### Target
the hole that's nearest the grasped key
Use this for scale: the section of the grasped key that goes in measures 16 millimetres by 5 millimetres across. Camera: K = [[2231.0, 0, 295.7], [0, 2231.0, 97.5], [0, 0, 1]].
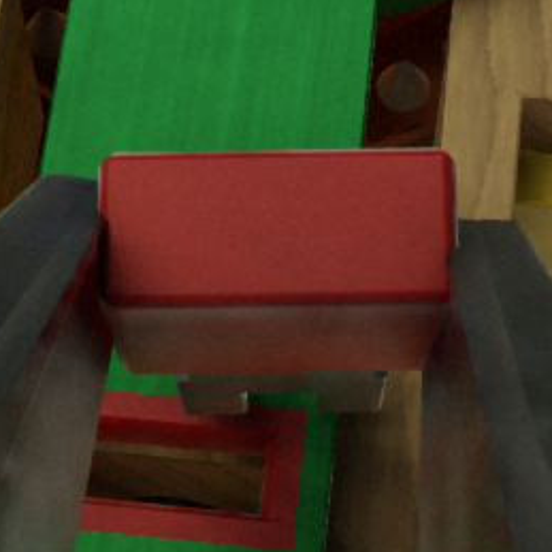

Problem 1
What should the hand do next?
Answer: Tilt the grasped key's rear end 9 deg away from the camera, pivoting on its bottom. Turn it 7 deg clockwise, as seen from its rear end. Move the grasped key 10.5 mm left and 5.2 mm towards the camera. Then guide it straight in.
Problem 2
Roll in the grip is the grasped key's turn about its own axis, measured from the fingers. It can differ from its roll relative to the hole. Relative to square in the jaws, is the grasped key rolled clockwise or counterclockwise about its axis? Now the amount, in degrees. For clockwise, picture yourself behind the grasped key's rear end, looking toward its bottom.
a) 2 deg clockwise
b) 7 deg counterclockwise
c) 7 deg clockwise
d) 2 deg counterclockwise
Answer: b
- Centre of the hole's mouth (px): (159, 465)
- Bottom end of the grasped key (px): (282, 392)
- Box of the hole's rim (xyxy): [47, 417, 270, 514]
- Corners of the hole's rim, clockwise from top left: (59, 417), (270, 437), (262, 514), (47, 493)
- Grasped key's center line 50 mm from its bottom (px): (277, 233)
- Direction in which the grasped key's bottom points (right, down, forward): [0.00, 0.32, 0.95]
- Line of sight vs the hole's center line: 19 deg
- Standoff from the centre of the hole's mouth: 0.6 mm
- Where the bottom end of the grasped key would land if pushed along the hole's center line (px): (282, 395)
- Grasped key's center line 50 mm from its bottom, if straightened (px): (281, 116)
